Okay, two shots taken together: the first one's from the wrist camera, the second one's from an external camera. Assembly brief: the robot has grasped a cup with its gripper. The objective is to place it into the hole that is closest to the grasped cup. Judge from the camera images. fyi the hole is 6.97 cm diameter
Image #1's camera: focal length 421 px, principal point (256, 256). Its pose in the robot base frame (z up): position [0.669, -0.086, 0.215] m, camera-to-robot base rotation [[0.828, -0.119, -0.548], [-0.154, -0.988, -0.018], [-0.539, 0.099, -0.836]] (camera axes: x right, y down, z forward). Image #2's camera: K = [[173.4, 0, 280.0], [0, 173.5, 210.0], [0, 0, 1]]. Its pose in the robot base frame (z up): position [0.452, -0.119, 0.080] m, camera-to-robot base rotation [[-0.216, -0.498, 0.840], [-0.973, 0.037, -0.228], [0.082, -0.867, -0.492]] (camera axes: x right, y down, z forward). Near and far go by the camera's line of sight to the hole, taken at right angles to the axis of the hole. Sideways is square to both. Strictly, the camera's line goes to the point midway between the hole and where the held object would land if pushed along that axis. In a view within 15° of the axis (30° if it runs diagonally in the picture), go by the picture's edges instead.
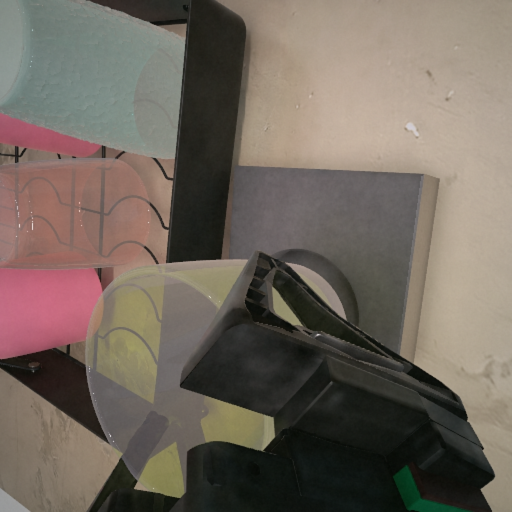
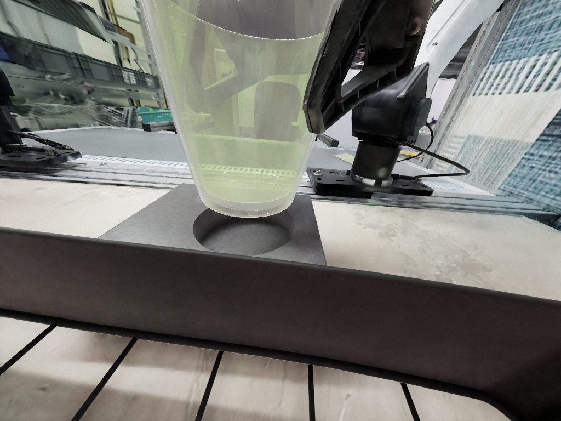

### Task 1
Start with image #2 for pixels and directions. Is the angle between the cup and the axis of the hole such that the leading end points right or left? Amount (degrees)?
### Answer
left, 1°
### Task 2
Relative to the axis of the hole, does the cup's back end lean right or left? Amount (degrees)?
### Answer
right, 1°
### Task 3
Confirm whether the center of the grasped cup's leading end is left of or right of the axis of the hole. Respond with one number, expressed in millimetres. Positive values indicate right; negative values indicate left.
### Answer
2
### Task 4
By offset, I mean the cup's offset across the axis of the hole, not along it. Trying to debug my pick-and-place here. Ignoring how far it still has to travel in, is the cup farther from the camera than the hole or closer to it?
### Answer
Farther
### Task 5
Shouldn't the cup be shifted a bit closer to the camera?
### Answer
Yes
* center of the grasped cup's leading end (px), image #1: (291, 321)
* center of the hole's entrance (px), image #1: (297, 311)
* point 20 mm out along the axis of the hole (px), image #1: (280, 319)
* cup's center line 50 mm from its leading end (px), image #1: (235, 352)
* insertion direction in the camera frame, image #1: [0.54, -0.10, 0.84]
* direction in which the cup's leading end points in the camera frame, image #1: [0.54, -0.12, 0.84]
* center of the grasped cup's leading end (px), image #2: (248, 195)
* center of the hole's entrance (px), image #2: (246, 220)
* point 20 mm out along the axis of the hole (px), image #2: (246, 195)
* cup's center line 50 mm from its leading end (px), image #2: (250, 112)
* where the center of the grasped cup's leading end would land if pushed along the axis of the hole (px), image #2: (249, 216)
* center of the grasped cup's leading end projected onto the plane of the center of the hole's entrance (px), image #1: (306, 314)
